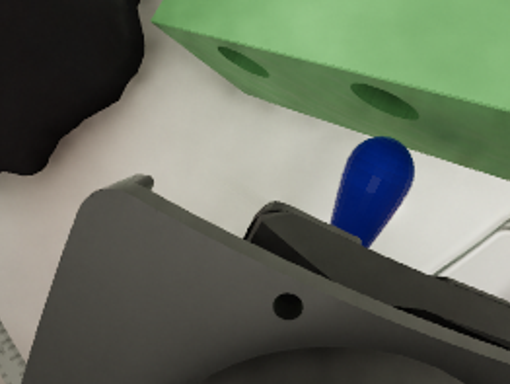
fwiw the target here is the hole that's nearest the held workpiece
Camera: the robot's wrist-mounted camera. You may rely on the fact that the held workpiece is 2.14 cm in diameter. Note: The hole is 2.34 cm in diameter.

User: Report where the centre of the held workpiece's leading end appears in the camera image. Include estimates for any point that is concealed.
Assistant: (395, 139)

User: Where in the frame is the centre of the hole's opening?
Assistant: (384, 102)

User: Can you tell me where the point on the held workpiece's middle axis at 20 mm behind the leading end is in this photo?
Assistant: (367, 198)

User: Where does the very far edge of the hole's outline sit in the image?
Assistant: (381, 110)

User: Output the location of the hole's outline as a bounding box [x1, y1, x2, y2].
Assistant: [350, 82, 419, 120]

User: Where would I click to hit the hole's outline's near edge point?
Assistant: (388, 92)

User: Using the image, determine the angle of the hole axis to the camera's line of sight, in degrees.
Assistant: 75°

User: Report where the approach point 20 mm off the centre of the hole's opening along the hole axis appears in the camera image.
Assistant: (356, 160)

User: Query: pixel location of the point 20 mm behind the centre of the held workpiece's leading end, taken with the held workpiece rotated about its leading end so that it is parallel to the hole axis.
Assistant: (367, 199)

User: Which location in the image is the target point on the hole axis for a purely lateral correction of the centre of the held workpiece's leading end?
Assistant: (372, 128)

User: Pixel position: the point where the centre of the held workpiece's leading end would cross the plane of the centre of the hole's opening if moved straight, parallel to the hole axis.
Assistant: (407, 112)

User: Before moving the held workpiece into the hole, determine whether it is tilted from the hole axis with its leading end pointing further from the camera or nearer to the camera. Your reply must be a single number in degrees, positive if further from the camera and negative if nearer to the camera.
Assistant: -15

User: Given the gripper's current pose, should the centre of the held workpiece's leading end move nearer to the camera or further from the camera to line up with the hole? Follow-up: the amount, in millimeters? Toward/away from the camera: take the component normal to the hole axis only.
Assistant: Can't tell exactly from this view: somewhere between 8 mm nearer and 3 mm further. A closer look or another angle would help.
